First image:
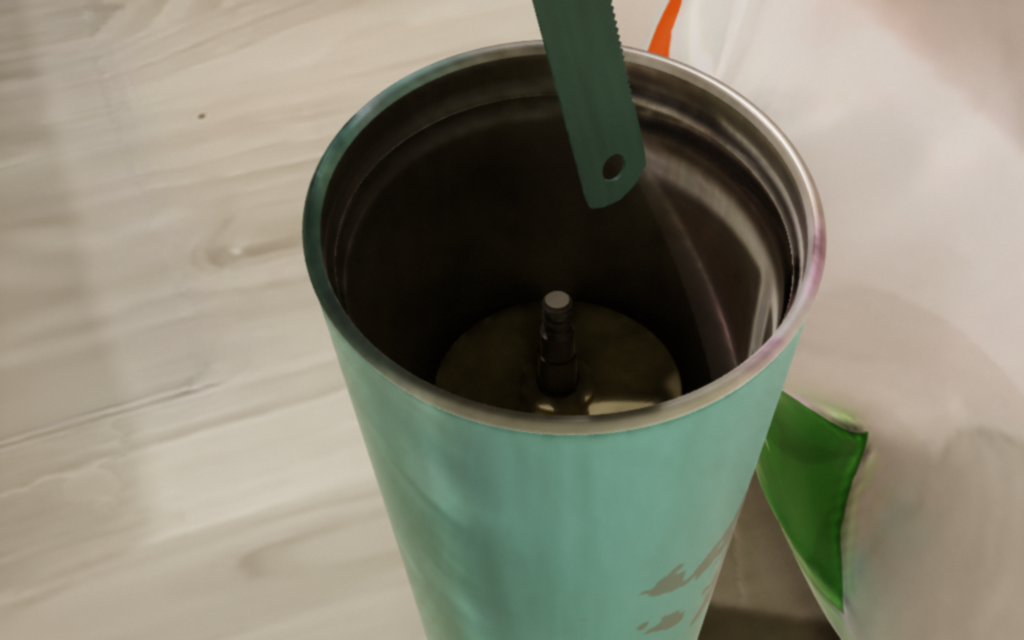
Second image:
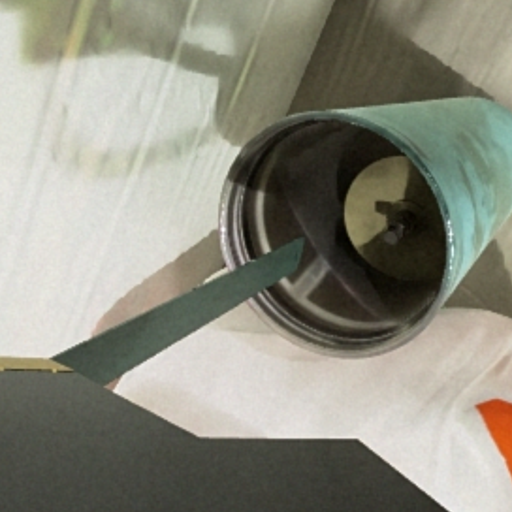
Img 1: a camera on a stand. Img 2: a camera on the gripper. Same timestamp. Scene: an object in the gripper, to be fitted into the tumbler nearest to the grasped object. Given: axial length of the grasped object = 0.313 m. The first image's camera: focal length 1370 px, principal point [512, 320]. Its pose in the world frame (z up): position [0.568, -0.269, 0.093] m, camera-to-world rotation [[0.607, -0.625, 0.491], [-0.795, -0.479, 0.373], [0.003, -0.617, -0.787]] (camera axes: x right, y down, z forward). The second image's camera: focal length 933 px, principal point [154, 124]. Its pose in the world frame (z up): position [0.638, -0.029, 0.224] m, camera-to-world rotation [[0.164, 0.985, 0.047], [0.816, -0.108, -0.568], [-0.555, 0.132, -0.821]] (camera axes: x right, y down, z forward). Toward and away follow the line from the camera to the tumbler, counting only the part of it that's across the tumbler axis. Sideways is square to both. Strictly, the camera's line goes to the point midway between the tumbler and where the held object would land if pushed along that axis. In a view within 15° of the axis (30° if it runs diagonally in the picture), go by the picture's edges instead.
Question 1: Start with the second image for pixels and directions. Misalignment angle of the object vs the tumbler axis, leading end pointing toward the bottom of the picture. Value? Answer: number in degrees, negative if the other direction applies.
0

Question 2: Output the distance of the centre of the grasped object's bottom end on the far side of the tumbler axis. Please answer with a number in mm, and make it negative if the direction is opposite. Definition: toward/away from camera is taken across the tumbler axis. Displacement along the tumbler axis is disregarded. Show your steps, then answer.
The second image: leading end at [301, 250], tumbler at [326, 236]
The first image: leading end at [616, 200], tumbler at [563, 209]
Let g be the gap along the axis, d the offset away from the second image's camera, and s the offset downward in the second image
s ≈ -0.3 mm
In the second image it looks 10.5 mm out along the axis: 0.46 g + 0.89 d = 10.5
In the first image it looks 1.9 mm out along the axis: 0.68 g - 0.12 d + 0.72 s = 1.9
Solving: g = 4.8 mm, d = 9.3 mm
=> 9.3

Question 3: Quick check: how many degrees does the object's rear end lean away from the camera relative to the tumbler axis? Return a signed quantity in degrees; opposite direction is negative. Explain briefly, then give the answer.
If it were straight, the object would be seen about 29° from end-on
It's seen about 16° from end-on
Its rear end leans 29 - 16 = 13° nearer to the camera, so its leading end points further from the camera
=> -13
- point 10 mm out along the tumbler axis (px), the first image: [565, 169]
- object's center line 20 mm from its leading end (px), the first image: [595, 114]
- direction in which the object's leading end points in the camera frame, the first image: [0.23, 0.64, 0.74]
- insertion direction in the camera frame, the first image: [0.00, 0.62, 0.79]
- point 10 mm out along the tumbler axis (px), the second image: [315, 243]
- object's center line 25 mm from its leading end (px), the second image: [284, 259]
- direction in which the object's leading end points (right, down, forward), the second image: [0.39, 0.00, 0.92]
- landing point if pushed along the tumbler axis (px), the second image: [307, 247]
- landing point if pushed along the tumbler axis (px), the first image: [614, 219]
